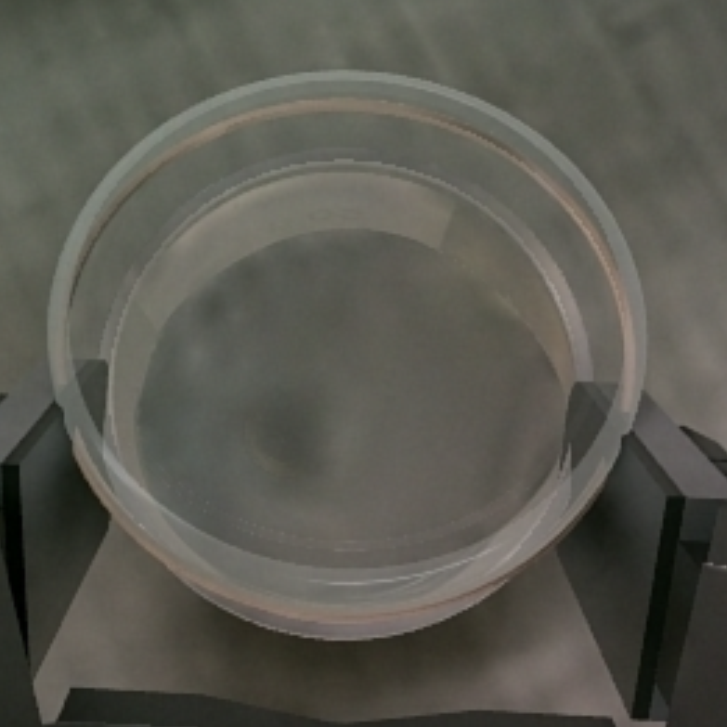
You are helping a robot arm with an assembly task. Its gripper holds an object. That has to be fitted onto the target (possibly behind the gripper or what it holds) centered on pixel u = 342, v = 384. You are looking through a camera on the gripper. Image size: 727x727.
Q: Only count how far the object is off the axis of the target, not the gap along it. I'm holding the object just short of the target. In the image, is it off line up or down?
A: up
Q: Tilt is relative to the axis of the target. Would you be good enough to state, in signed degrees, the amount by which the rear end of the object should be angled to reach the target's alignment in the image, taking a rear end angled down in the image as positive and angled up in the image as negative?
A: +15°
